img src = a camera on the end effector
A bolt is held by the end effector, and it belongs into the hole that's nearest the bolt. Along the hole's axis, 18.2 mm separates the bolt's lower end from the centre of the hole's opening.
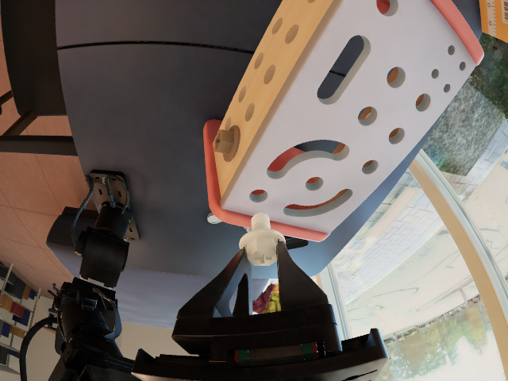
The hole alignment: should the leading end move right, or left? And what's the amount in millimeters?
Right, 0.4 mm
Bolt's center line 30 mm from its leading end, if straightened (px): (264, 250)
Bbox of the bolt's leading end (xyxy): [252, 211, 268, 222]
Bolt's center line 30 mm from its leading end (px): (263, 248)
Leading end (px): (260, 217)
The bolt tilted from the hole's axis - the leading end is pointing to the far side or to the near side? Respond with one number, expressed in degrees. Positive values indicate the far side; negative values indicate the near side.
5
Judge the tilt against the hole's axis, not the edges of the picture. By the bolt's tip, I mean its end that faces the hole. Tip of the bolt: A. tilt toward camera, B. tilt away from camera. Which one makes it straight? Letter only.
A
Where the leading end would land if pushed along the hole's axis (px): (258, 200)
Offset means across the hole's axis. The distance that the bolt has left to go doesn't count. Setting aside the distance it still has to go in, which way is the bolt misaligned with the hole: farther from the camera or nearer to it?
Farther
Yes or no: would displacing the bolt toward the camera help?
Yes
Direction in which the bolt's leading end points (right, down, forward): [-0.04, -0.65, 0.76]
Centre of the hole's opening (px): (258, 196)
